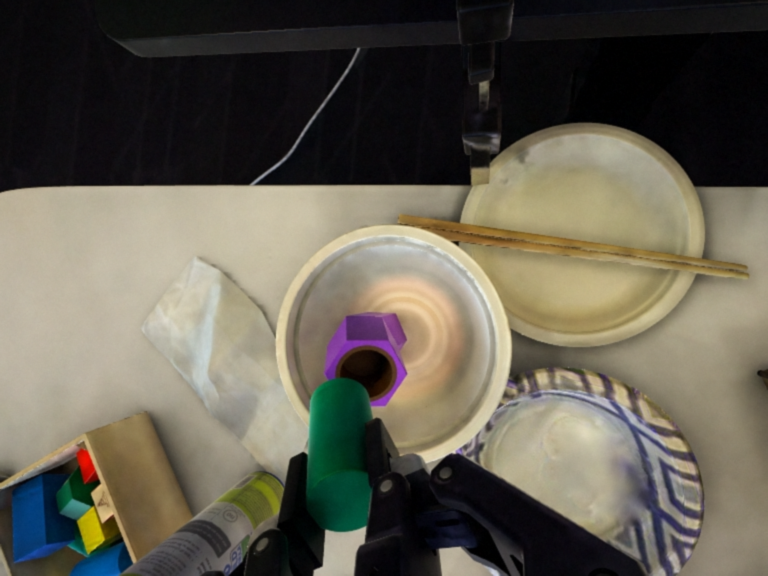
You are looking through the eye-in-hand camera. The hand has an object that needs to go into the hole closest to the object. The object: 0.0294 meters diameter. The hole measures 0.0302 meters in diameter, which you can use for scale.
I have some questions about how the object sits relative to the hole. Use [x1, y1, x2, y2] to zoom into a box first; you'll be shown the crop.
[260, 310, 480, 530]
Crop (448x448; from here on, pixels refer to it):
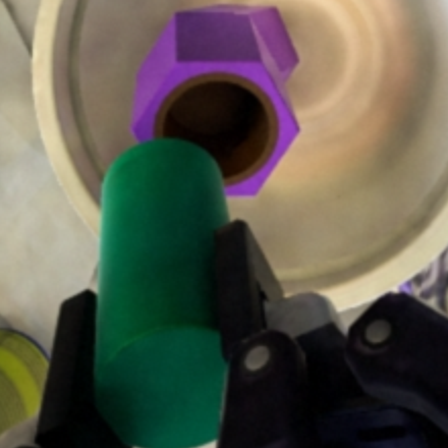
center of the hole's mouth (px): (216, 131)
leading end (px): (163, 189)
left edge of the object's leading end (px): (101, 195)
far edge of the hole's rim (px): (218, 179)
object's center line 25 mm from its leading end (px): (168, 259)
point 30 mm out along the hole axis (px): (222, 184)
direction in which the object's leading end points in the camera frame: [-0.15, -0.34, 0.93]
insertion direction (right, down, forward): [-0.09, -0.23, 0.97]
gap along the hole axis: 3.06 cm
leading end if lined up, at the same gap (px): (222, 186)
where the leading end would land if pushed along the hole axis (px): (164, 133)
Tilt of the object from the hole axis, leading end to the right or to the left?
left
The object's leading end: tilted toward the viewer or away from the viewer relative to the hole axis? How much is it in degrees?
6° toward
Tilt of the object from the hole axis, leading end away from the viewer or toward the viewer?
toward
